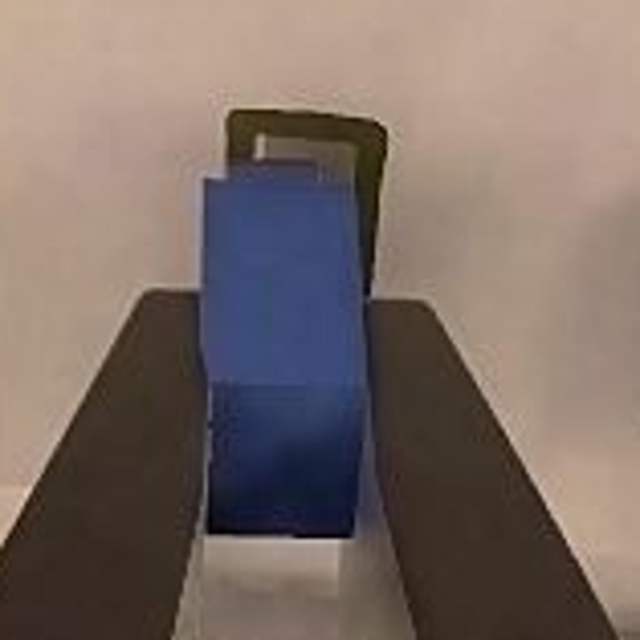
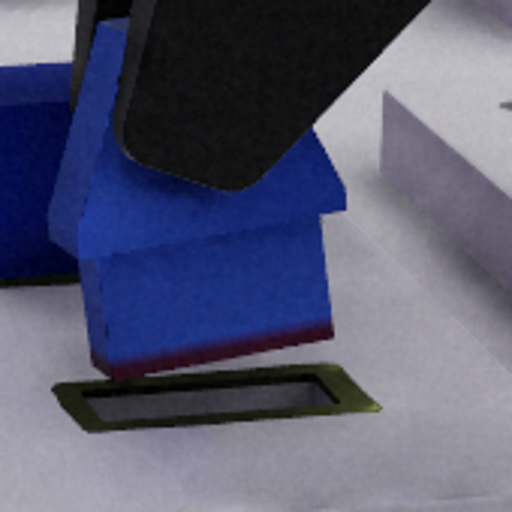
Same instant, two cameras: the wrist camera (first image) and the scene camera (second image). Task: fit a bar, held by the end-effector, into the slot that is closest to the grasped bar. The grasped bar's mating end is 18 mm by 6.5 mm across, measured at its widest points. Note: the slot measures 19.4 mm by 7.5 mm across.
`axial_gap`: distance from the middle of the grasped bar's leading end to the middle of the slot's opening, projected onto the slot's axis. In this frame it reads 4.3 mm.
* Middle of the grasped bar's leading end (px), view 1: (268, 278)
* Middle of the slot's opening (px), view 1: (297, 258)
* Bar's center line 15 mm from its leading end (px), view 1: (275, 370)
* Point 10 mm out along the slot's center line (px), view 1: (285, 325)
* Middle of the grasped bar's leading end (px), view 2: (212, 351)
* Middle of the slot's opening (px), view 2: (210, 397)
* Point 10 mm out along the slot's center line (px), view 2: (213, 275)
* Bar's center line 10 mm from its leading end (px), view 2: (197, 226)
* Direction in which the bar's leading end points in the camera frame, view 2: [0.13, 0.96, 0.26]
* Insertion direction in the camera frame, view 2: [0.00, 0.94, 0.35]
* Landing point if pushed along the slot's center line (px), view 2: (211, 404)
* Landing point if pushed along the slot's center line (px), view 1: (274, 251)

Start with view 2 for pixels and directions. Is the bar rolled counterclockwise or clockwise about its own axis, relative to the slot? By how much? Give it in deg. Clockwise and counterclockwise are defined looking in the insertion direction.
3° counterclockwise

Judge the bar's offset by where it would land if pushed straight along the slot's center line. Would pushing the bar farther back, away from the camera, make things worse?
No

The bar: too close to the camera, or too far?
Too close

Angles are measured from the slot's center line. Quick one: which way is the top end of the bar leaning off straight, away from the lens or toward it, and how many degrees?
Away from the lens, 5°

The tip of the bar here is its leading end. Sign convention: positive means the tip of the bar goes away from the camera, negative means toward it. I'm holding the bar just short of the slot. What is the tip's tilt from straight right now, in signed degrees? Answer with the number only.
-5

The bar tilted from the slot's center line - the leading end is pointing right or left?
Right

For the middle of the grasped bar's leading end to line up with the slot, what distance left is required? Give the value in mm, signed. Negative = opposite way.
0

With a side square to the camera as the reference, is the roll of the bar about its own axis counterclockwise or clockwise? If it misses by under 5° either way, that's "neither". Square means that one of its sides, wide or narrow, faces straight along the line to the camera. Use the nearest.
Counterclockwise

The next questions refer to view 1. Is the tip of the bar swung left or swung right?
It's swung left.
